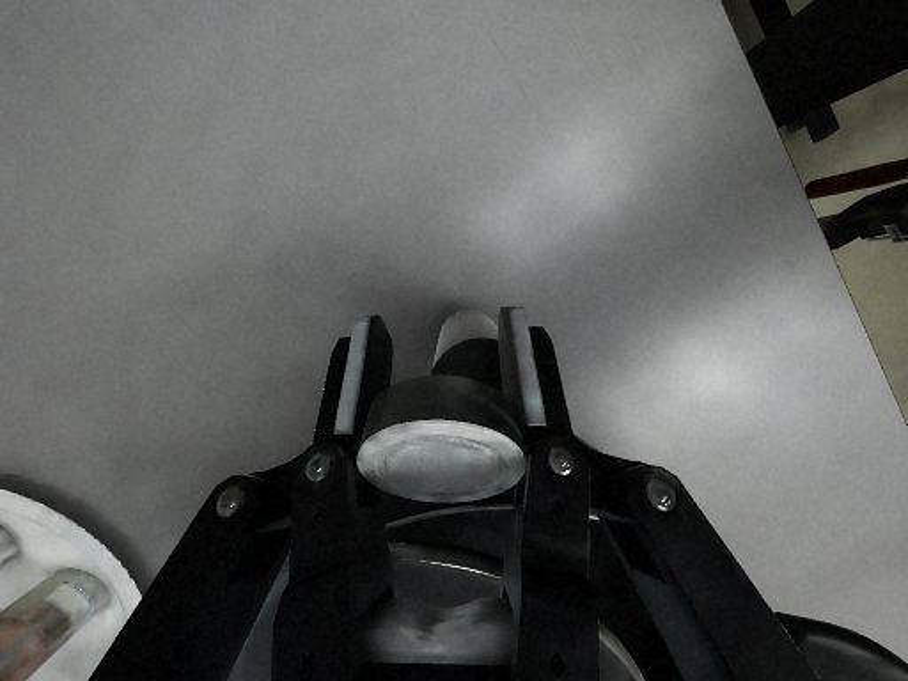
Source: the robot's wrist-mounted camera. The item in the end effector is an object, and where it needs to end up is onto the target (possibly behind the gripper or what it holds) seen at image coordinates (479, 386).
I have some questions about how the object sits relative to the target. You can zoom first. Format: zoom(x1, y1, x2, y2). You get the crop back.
zoom(230, 230, 570, 570)
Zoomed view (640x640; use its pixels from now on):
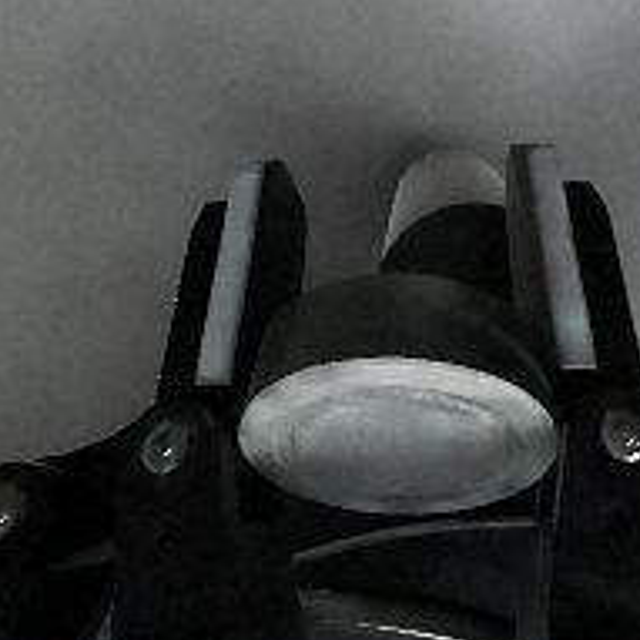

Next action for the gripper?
Swing the object's rear end 3 degrees right and 28 degrees to the near side, pivoting on its leading end. Move the object 12.7 mm right and 3.9 mm to the far side. Then push it straight on.

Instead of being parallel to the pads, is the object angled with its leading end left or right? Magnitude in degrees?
1 degree right

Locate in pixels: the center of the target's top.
(470, 295)

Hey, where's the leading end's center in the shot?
(401, 366)

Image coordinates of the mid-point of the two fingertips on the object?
(402, 170)

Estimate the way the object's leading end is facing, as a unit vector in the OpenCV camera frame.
[0.02, -0.66, 0.75]

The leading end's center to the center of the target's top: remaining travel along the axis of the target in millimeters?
34.7 mm

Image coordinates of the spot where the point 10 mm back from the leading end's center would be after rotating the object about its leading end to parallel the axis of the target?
(398, 406)
